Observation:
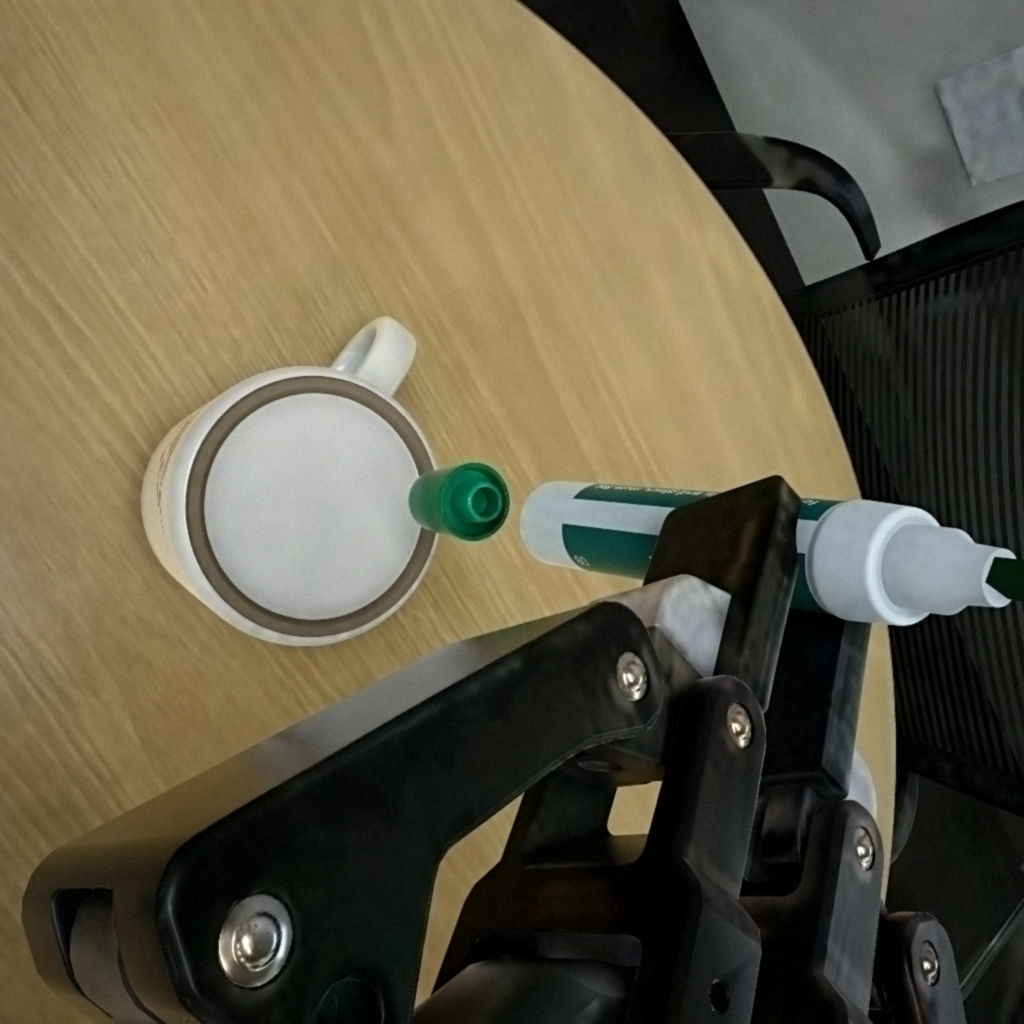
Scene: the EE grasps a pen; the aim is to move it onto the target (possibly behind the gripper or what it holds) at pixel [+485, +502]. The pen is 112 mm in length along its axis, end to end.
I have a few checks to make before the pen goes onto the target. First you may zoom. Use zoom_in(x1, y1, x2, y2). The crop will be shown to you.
zoom_in(420, 390, 640, 610)
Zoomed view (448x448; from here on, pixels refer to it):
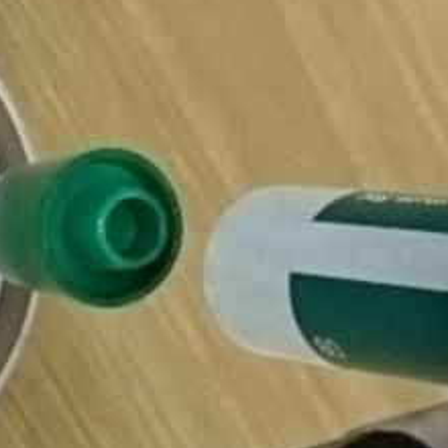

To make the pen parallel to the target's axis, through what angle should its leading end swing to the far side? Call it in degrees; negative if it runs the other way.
-1

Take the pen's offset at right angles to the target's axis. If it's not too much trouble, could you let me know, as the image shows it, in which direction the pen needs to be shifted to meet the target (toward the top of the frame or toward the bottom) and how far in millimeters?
Toward the top of the frame, 4 mm

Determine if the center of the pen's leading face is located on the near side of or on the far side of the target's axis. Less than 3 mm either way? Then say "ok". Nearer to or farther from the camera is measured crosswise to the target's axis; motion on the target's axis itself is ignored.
far side

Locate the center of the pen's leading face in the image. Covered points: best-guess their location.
(274, 270)

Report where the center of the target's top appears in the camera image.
(133, 228)

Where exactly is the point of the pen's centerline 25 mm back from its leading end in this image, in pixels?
(407, 286)

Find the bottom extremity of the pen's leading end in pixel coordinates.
(269, 354)

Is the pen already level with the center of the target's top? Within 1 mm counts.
no

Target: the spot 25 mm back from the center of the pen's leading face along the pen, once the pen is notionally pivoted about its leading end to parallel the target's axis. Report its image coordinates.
(411, 278)

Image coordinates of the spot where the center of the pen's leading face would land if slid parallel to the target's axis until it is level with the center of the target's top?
(179, 263)
